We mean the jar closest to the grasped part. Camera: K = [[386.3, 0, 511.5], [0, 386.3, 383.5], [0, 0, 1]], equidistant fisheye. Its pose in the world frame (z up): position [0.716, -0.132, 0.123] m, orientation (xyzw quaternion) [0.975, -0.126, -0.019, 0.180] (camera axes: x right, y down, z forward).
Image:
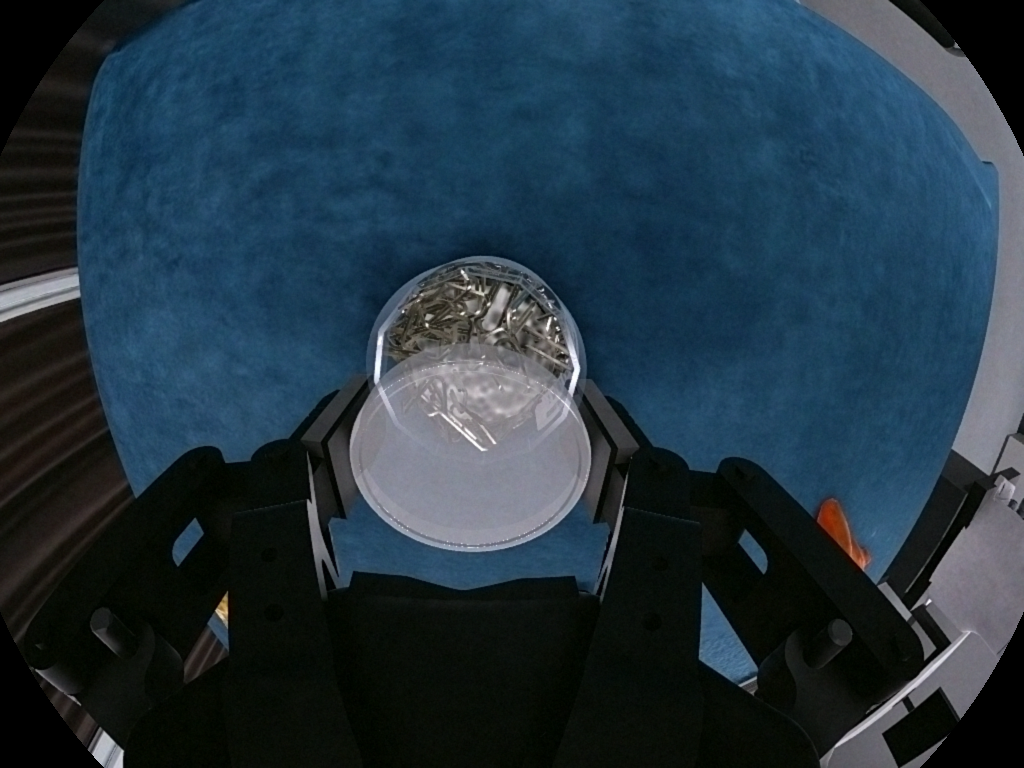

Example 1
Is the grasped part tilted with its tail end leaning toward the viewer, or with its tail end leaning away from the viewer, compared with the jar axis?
Away
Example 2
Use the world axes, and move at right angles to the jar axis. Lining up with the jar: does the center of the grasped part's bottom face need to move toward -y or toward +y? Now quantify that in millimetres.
17.9 mm +y
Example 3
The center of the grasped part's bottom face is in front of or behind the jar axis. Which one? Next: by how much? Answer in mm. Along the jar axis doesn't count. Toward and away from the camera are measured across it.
18.7 mm behind
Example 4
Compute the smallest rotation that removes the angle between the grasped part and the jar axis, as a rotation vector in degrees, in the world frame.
[-6, -2, 0]
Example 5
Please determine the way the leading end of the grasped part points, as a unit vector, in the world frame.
[-0.03, 0.10, -0.99]
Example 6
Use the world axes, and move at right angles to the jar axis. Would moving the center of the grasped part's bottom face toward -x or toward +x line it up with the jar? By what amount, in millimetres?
6.1 mm +x
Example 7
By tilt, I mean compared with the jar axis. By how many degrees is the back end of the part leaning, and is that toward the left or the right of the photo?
3.9°, toward the right.
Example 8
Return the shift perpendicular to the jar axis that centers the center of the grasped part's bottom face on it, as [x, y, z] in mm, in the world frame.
[6.1, 17.9, 0.0]
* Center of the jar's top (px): x=474, y=374
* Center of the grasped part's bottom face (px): x=470, y=452
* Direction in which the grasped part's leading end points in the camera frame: [-0.06, -0.43, 0.90]
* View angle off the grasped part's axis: 35.9 degrees
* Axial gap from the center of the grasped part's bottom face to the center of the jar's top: 4.4 mm
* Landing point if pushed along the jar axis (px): x=471, y=443
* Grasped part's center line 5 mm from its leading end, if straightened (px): x=468, y=462
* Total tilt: 5.7 degrees
